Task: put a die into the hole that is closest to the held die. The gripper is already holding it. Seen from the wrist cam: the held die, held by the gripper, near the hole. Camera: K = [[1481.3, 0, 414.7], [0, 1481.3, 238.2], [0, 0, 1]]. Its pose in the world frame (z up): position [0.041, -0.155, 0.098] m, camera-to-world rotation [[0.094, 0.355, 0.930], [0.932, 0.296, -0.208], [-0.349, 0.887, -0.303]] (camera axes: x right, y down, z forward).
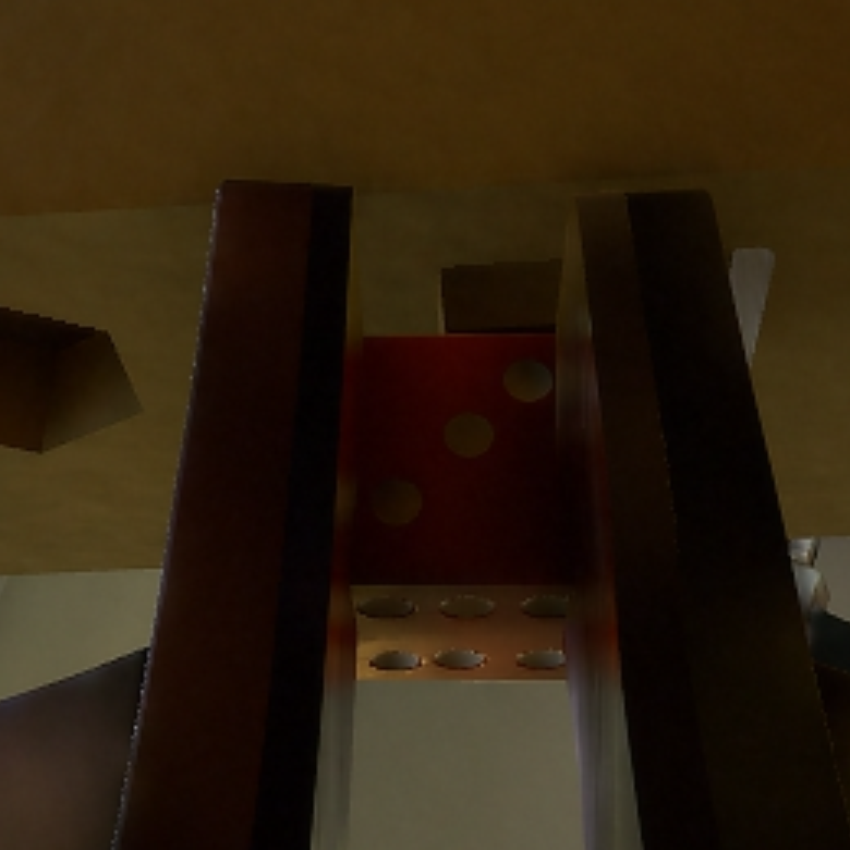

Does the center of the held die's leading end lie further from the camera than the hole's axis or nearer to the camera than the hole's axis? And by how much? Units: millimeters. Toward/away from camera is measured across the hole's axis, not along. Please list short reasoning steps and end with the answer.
Leading end at (459,395), hole at (597,347)
Gap along the axis ≈ 7.9 mm
Pushed straight in, it lands at (455,283)
Its miss has a component of 73.3 px nearer to the camera
Scale that way ≈ 8.94 px/mm
Offset = 73.3 / 8.94 = 8.2 mm
Final answer: nearer, 8.2 mm
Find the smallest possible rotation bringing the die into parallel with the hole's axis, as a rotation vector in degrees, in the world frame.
[-2, -1, 0]
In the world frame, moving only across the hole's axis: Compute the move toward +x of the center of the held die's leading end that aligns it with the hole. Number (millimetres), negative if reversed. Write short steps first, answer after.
Move to the right ≈ 8.6 mm, along [0.00, 0.92, -0.39]
Move further from the camera ≈ 8.2 mm, along [0.96, 0.11, 0.26]
x: 8.6 × 0.0 + 8.2 × 0.96 = 7.9 mm
Final answer: 7.9
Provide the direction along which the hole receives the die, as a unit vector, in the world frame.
[0.28, -0.37, -0.88]
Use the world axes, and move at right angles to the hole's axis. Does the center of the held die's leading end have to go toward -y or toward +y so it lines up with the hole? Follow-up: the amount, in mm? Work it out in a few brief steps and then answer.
Move to the right ≈ 8.6 mm, along [0.00, 0.92, -0.39]
Move further from the camera ≈ 8.2 mm, along [0.96, 0.11, 0.26]
y: 8.6 × 0.92 + 8.2 × 0.11 = 8.8 mm
Final answer: +y, 8.8 mm
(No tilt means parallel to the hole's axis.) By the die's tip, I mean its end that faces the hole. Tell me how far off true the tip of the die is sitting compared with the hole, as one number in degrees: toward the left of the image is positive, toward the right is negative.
-2°
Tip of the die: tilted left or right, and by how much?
Right by 2°
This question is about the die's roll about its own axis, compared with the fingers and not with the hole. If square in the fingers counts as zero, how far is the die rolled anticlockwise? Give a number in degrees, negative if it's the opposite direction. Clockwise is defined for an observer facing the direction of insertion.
2
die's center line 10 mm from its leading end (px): (459,557)
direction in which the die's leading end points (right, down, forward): [0.02, -0.80, 0.60]
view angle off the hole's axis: 57°
